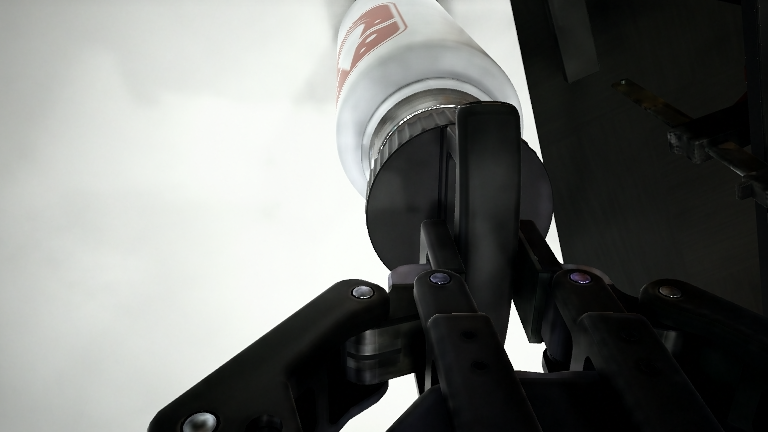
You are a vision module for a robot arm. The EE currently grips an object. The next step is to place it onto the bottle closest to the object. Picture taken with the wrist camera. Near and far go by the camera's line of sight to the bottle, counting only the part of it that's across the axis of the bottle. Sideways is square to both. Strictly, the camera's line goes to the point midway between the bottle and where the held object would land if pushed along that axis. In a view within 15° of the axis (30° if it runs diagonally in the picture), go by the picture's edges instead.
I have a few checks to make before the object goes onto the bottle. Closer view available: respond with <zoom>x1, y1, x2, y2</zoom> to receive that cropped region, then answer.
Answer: <zoom>220, 40, 610, 430</zoom>
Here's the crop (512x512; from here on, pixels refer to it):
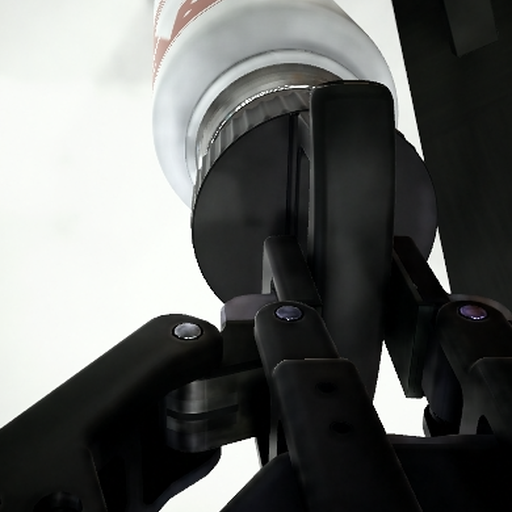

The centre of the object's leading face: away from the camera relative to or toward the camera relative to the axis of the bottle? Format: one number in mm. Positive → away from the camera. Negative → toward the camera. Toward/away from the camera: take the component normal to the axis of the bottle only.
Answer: +4

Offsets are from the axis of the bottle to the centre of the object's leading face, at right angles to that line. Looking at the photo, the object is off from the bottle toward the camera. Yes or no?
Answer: No

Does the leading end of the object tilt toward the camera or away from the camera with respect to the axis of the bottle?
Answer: away

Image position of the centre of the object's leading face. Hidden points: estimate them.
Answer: [303, 201]

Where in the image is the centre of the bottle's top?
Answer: [291, 170]

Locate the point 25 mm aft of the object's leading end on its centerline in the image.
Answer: [316, 234]

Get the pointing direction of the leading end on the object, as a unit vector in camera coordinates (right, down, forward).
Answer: [-0.03, -0.40, 0.92]

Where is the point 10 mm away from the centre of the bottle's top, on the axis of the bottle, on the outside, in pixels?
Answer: [296, 183]

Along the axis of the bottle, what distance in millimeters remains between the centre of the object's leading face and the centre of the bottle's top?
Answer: 15 mm

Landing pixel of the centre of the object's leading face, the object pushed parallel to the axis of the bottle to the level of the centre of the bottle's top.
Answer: [295, 179]

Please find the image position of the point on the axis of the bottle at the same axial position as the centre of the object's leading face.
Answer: [299, 191]

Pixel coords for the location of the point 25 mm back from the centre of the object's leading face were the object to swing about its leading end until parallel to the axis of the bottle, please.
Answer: [319, 243]
